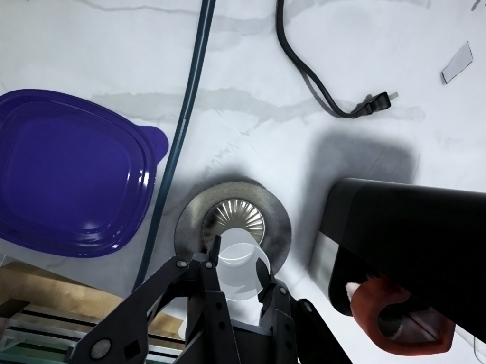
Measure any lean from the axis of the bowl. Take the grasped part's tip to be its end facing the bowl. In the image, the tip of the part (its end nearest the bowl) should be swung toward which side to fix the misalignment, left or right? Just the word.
right

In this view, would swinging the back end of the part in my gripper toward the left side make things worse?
No

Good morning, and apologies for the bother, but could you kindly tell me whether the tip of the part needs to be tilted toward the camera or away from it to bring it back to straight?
Toward

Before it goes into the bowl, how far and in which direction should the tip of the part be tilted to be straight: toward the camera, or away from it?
4° toward the camera

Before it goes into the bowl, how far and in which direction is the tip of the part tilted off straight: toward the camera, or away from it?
4° away from the camera

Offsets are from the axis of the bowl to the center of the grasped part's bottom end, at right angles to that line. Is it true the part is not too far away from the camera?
No

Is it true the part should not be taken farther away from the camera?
Yes
